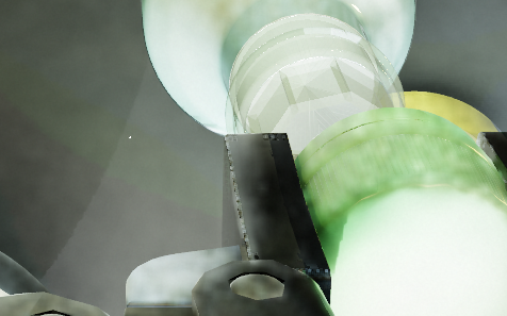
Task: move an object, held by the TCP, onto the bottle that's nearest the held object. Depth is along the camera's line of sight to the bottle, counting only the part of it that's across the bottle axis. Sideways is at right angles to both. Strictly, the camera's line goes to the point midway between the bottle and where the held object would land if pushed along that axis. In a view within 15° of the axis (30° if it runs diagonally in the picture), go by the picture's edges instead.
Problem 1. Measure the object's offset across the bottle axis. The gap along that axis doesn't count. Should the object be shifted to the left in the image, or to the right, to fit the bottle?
It should be shifted to the left.
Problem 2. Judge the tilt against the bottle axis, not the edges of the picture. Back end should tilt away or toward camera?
toward
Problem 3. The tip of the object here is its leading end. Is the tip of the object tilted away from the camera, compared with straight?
No
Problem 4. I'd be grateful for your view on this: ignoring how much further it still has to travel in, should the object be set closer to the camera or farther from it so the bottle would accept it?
farther
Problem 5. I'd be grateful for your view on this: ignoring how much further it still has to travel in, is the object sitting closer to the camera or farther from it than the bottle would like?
closer
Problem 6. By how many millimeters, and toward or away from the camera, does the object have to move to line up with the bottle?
3 mm away from the camera.
